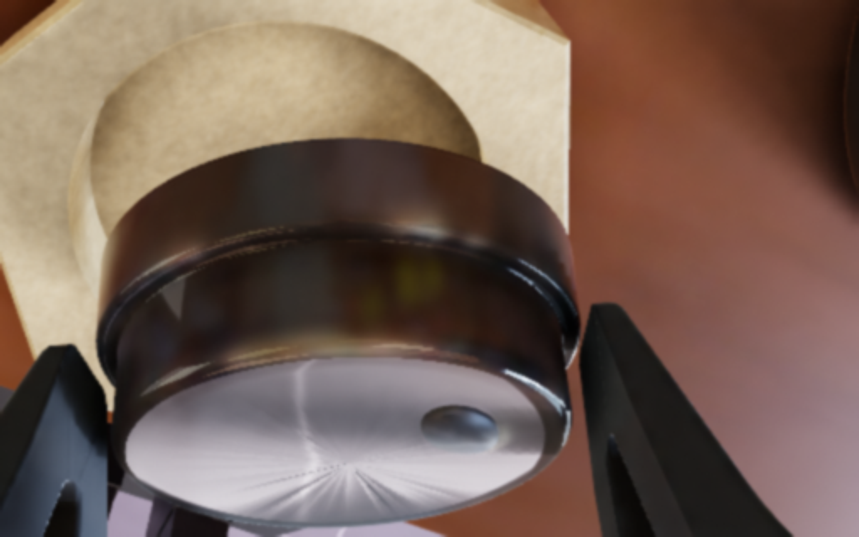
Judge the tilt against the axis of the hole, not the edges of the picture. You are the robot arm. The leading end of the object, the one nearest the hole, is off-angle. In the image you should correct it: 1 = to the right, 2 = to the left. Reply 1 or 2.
1

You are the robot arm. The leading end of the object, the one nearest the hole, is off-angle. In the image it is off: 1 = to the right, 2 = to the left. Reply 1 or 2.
2

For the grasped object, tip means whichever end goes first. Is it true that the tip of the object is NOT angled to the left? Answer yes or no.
no

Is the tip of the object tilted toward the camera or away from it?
toward

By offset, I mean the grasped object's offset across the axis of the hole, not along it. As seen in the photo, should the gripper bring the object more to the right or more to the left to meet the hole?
It should bring it more to the left.

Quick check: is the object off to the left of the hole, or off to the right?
It's off to the right.
